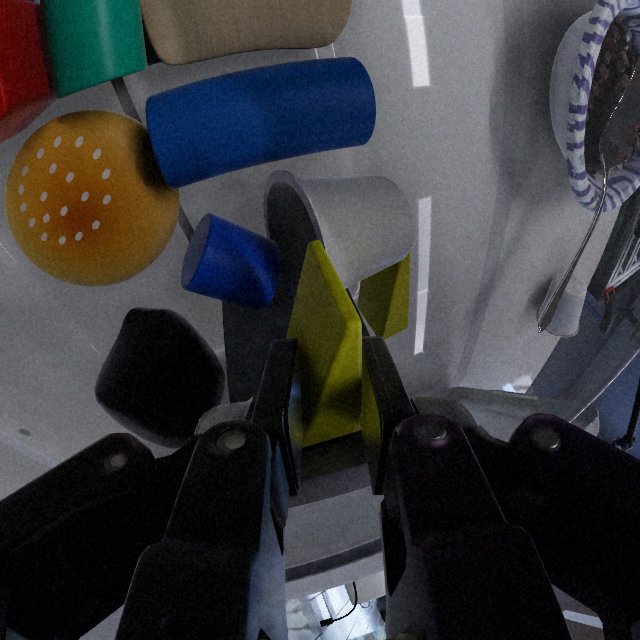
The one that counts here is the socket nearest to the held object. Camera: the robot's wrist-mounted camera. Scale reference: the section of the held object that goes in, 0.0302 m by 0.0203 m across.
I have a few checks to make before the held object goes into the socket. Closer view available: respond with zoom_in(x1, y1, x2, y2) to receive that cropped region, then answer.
zoom_in(180, 260, 460, 540)
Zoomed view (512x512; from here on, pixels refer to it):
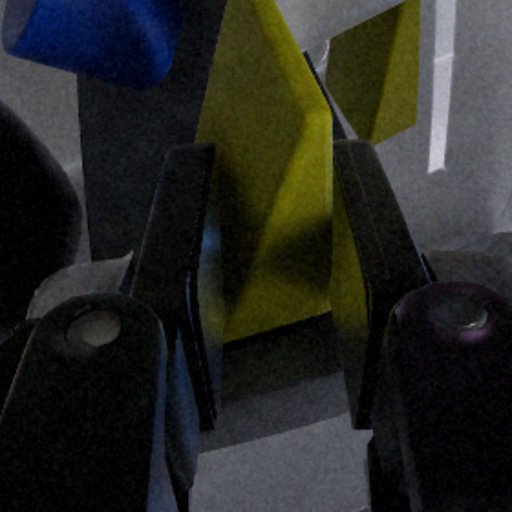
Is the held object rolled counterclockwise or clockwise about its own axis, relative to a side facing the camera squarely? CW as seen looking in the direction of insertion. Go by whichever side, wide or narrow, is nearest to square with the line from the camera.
Counterclockwise
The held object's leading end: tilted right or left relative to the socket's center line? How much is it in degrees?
Left, 1°
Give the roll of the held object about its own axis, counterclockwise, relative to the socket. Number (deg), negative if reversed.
+1
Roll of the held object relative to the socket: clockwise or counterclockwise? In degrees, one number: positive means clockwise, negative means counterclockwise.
-1
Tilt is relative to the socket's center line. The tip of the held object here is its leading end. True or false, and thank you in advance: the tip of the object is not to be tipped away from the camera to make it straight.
False
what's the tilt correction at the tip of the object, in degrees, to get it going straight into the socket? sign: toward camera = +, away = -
-2°
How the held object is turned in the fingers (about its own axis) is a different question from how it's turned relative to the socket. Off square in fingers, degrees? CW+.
-13°
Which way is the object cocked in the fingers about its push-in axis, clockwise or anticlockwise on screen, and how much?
anticlockwise, 13°
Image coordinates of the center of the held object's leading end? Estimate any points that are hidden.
(251, 253)
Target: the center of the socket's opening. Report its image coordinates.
(238, 261)
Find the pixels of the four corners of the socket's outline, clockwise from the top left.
(165, 206), (273, 175), (325, 323), (198, 359)
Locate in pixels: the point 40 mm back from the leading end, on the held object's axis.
(208, 91)
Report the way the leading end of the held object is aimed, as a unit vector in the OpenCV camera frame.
[0.13, 0.68, 0.73]
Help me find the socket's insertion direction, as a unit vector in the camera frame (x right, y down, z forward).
[0.13, 0.65, 0.75]
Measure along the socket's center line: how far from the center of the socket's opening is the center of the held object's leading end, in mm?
1.5 mm
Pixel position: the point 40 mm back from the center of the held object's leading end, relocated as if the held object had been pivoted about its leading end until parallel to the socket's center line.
(206, 99)
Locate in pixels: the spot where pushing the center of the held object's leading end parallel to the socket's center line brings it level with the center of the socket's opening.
(252, 257)
